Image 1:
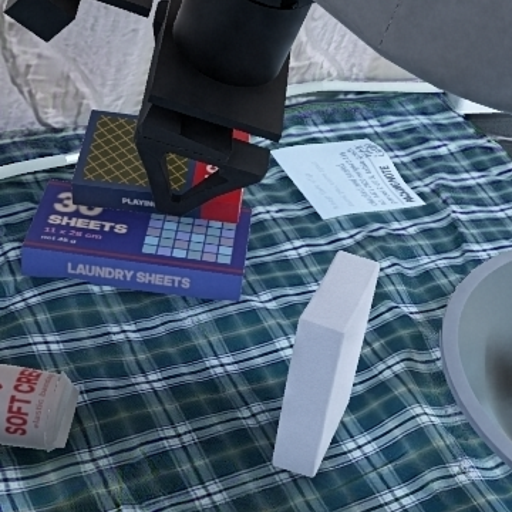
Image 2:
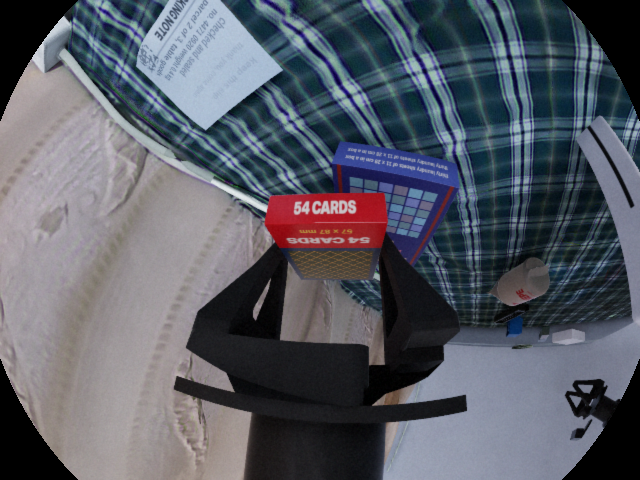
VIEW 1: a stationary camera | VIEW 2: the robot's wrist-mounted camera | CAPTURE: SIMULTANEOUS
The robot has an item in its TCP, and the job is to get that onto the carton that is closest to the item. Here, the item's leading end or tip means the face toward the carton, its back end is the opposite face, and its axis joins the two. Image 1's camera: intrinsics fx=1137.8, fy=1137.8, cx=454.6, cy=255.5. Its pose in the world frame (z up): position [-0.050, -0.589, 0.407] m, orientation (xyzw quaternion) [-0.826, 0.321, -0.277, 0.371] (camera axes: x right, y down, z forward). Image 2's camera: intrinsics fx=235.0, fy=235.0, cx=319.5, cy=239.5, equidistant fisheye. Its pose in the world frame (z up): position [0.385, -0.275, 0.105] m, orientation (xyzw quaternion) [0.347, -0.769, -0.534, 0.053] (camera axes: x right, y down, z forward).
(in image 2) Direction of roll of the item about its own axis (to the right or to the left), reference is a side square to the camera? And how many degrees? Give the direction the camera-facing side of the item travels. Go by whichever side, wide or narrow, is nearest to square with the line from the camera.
Left, 5 degrees
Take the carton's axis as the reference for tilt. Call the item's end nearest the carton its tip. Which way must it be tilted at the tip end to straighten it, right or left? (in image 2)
right
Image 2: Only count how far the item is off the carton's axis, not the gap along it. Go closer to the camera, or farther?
Farther.
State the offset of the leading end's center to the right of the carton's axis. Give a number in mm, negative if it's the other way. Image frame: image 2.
-32.9
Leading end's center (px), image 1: (163, 177)
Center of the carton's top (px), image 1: (143, 225)
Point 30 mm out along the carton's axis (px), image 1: (147, 181)
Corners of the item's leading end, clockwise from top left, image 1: (91, 130), (248, 150), (238, 225), (72, 205)
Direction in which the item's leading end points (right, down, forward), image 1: [-0.20, 0.63, 0.75]
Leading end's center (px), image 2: (332, 234)
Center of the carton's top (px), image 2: (383, 232)
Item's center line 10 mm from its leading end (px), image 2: (332, 248)
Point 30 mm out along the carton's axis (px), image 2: (375, 273)
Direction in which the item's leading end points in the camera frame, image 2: [0.05, -0.90, 0.44]
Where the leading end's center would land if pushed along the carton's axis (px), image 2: (337, 219)
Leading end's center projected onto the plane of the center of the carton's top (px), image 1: (162, 195)
